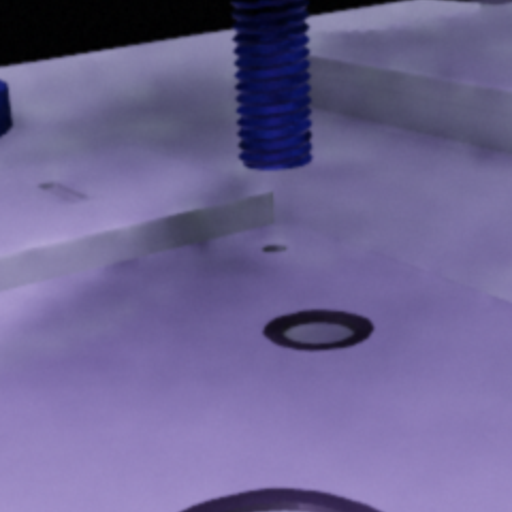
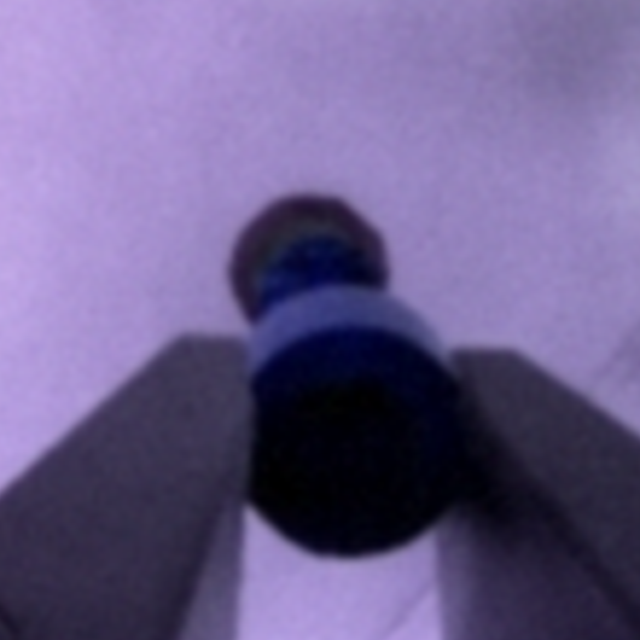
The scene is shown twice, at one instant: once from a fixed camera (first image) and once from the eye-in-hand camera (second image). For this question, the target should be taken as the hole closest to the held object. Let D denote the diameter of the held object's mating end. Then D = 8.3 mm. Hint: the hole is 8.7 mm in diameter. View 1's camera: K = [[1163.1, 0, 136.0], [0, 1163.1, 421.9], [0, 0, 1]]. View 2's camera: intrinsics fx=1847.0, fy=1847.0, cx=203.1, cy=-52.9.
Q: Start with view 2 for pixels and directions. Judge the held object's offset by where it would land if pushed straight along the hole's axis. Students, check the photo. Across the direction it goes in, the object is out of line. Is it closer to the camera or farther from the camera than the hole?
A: Closer
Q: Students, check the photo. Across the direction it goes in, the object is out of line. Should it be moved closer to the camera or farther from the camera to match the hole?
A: Farther
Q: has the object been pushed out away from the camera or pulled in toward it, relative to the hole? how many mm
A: pulled in toward the camera, 4.7 mm
